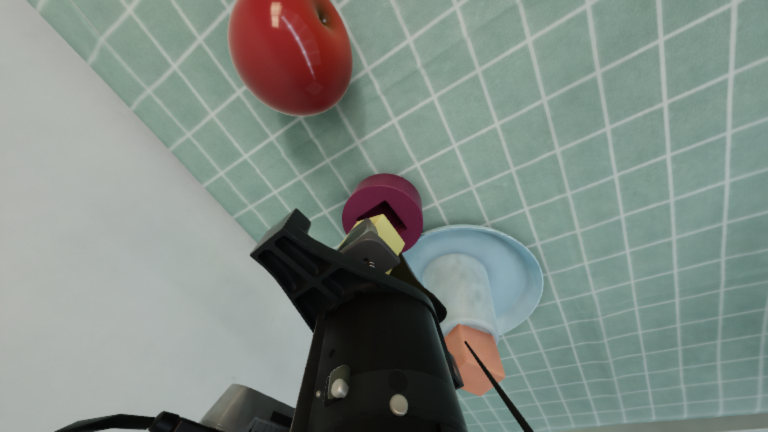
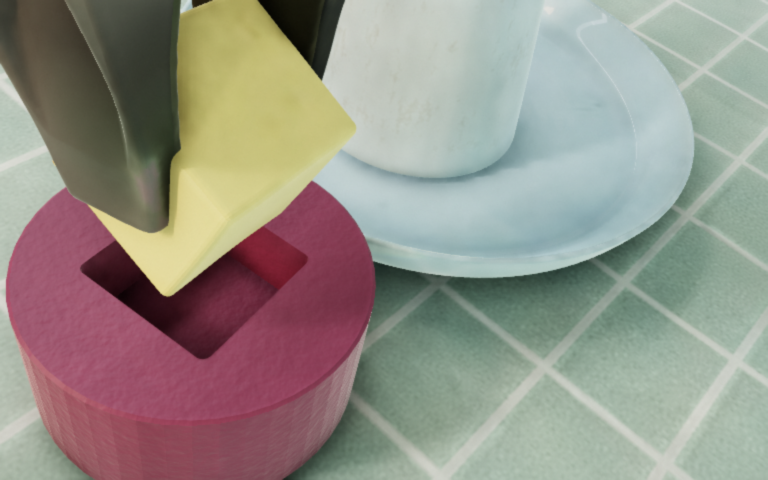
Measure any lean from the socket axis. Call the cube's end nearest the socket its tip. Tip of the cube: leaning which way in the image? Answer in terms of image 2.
Left
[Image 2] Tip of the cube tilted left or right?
Left
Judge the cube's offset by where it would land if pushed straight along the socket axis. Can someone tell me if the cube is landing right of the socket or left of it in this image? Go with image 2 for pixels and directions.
It's landing left of it.
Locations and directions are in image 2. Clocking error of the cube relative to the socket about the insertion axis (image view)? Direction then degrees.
CW 3 deg
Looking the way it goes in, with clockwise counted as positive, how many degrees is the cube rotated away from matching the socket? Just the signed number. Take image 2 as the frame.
+3
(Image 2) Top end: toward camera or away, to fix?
away
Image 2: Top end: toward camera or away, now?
toward
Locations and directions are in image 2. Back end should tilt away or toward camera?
away
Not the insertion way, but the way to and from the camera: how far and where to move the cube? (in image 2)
1.3 mm closer to the camera
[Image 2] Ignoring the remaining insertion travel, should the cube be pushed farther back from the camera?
No.
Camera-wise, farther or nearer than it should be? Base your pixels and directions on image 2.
Farther
